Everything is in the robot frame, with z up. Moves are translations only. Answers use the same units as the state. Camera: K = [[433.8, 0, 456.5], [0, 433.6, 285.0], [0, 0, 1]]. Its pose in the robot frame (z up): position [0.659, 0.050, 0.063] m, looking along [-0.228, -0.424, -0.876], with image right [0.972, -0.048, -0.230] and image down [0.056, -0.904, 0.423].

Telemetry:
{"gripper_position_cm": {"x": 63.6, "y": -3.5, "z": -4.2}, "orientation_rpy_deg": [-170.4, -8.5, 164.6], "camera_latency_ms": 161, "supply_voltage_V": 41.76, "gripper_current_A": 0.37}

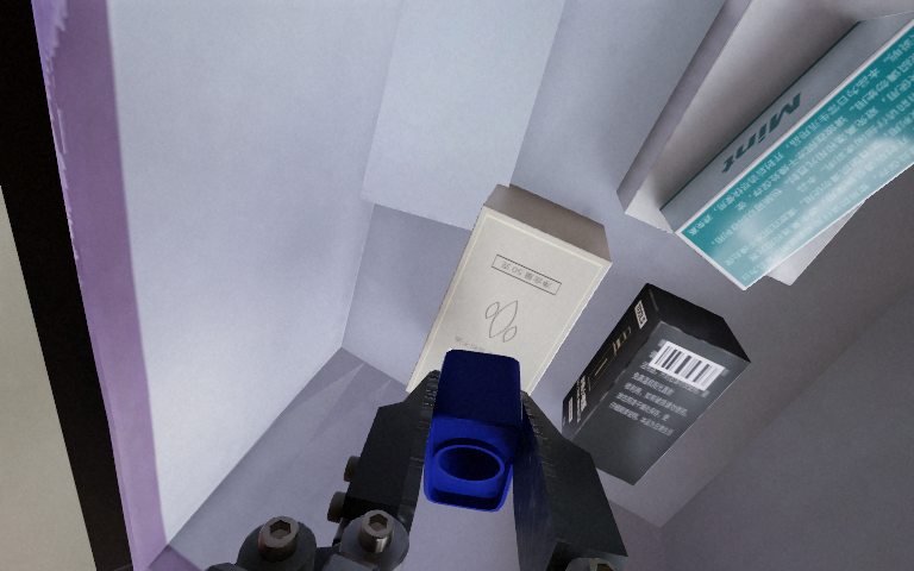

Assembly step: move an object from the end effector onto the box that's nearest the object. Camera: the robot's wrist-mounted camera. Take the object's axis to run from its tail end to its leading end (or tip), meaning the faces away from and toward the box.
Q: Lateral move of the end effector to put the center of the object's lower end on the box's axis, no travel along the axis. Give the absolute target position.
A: {"x": 63.6, "y": -3.5, "z": -4.2}
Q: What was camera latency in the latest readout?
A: 161 ms
